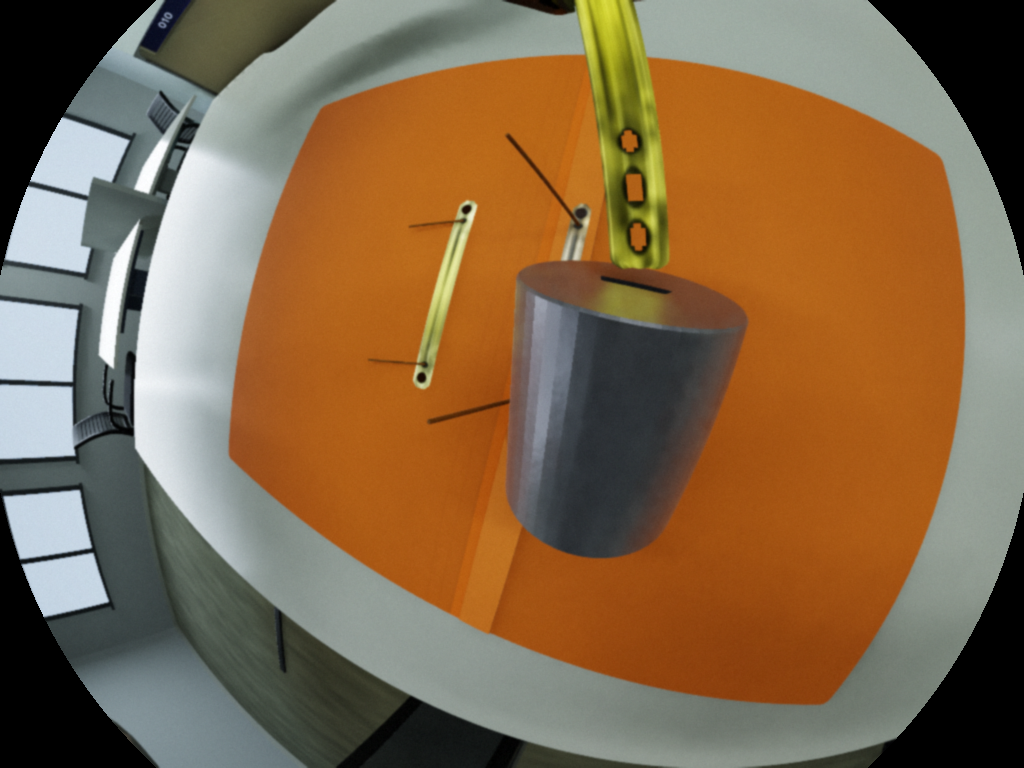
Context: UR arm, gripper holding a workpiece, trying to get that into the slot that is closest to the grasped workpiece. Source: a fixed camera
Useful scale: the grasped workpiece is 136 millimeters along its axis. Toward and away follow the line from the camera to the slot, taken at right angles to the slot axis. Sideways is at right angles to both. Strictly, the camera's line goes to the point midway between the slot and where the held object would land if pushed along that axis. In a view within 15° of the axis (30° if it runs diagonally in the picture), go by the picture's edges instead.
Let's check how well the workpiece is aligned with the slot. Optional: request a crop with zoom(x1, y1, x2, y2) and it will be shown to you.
zoom(510, 40, 800, 330)
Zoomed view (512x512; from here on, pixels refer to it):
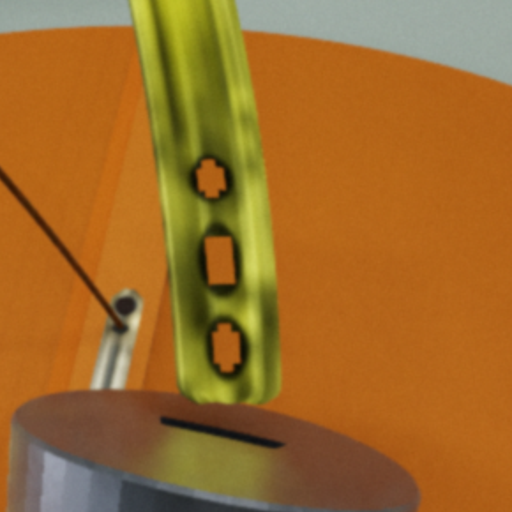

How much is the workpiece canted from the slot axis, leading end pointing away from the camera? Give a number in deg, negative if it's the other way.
-2

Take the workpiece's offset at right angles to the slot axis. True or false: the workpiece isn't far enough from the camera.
False

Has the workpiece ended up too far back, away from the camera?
Yes

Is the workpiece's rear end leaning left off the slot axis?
yes
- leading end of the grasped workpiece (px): [228, 403]
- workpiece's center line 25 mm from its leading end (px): [213, 205]
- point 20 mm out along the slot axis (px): [241, 272]
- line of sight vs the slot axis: 78 deg
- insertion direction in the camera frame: [-0.05, 0.86, 0.50]
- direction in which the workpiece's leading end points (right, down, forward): [0.12, 0.90, 0.42]
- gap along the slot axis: 3.5 mm
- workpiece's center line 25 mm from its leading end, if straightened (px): [252, 206]
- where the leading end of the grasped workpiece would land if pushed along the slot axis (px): [224, 429]
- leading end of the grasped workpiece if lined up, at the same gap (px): [224, 405]
